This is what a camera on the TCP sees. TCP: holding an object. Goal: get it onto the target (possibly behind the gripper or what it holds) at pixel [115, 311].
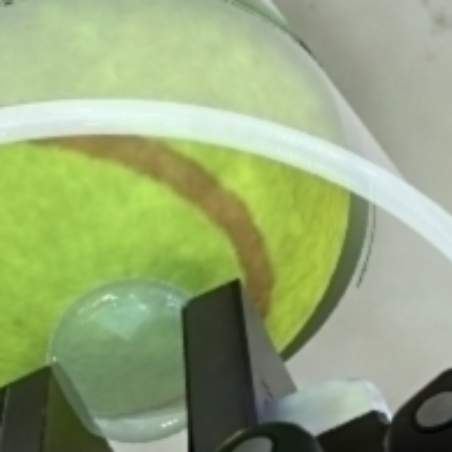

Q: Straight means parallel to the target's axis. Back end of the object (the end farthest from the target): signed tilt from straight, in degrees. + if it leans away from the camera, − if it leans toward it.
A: -7.1°

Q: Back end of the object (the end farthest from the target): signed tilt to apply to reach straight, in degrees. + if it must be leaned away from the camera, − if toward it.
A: 7.1°

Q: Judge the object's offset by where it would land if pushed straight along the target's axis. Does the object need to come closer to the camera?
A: Yes.

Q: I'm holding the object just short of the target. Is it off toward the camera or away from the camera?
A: It's off away from the camera.

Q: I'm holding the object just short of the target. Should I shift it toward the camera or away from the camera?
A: I should shift it toward the camera.

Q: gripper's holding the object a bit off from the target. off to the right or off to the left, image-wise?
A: to the right
